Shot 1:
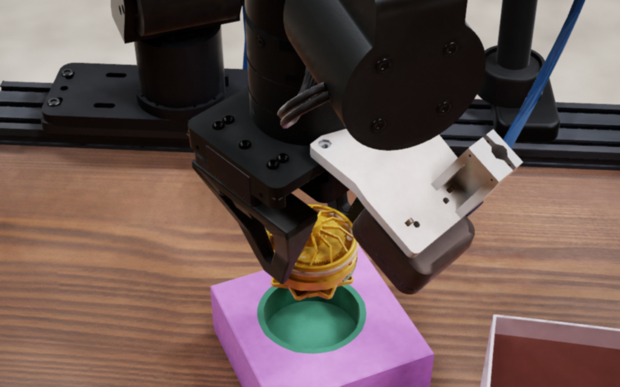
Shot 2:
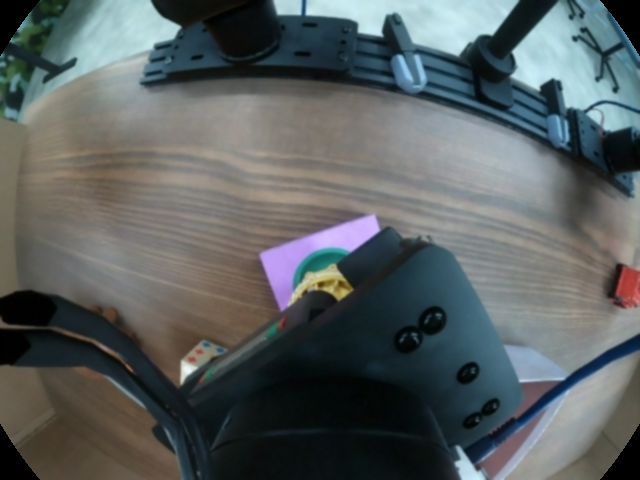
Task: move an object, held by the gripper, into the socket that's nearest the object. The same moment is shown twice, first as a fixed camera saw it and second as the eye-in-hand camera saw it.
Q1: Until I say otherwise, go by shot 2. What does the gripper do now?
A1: Swing the object's back end 3° toward the camera, pivoting on its leading end. Then slide it straight in.
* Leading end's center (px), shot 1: (311, 267)
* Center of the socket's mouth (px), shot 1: (311, 312)
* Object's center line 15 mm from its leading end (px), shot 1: (311, 248)
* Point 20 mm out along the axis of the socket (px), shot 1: (312, 287)
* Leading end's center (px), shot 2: (331, 301)
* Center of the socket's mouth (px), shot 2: (332, 286)
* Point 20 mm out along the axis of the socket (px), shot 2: (332, 294)
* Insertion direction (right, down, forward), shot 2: [0.03, -0.08, 1.00]
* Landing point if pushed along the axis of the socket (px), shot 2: (331, 287)
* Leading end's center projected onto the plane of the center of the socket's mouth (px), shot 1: (310, 312)
